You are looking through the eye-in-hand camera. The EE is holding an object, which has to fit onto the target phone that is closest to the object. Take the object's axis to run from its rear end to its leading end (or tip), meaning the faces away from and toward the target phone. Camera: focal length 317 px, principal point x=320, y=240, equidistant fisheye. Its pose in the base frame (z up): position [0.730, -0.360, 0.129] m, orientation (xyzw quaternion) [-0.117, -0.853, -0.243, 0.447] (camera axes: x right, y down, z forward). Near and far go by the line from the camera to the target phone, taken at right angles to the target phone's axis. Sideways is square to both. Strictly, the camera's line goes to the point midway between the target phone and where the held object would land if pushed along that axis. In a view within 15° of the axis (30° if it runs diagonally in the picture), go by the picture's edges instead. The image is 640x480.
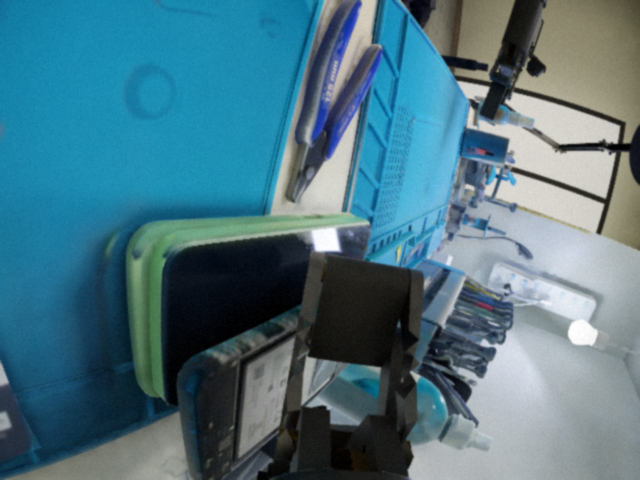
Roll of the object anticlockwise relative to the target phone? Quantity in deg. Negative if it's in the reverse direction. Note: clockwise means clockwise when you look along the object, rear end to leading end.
+1
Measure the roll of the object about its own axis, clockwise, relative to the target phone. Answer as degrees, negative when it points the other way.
-1
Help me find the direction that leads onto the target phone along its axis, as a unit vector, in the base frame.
[0.00, 0.00, -1.00]
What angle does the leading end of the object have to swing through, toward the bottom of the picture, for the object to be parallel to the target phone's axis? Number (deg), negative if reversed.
-2
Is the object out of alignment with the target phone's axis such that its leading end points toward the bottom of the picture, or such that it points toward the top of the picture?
down
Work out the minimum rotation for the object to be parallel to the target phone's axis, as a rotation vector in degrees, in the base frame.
[-1, 3, 0]
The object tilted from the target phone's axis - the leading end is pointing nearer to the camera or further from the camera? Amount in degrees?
nearer, 1 degree
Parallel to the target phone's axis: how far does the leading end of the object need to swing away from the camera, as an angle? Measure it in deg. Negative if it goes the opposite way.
+1
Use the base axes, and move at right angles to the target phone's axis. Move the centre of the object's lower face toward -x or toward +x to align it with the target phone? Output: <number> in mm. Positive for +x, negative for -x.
-13.6
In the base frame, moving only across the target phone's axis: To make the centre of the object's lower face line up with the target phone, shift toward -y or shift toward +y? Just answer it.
-y
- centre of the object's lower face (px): x=304, y=353
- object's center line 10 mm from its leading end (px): x=320, y=361
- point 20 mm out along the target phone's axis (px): x=328, y=311
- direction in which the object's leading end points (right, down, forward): [-0.84, -0.28, 0.45]
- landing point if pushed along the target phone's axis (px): x=284, y=341
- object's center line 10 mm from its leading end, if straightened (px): x=319, y=362
